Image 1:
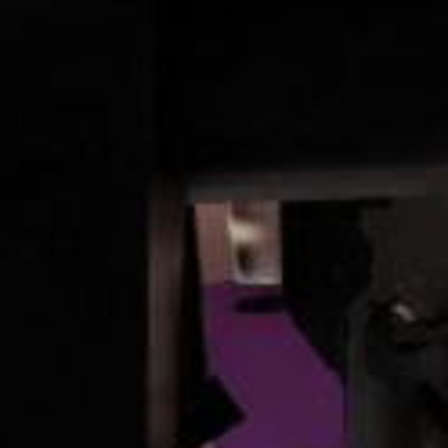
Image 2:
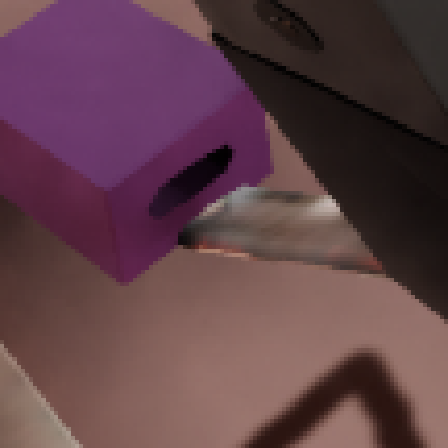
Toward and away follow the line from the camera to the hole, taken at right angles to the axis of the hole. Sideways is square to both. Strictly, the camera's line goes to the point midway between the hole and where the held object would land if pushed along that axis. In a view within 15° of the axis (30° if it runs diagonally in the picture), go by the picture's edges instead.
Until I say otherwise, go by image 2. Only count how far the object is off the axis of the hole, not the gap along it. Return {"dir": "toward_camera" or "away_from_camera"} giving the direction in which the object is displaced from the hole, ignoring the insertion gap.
{"dir": "away_from_camera"}

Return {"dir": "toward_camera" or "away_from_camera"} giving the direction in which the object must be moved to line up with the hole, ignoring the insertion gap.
{"dir": "toward_camera"}

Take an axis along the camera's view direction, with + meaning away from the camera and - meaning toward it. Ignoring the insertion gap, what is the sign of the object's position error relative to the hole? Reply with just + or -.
+

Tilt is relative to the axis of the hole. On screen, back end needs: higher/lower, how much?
Lower, 14°

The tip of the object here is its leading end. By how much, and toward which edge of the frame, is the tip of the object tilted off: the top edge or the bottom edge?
14° toward the bottom edge

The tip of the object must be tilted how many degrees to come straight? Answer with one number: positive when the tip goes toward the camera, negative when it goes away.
+19°

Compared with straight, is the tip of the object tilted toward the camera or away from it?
The tip is tilted 19° away from the camera.

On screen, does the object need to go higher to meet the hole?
Yes

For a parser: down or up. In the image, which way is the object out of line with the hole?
down
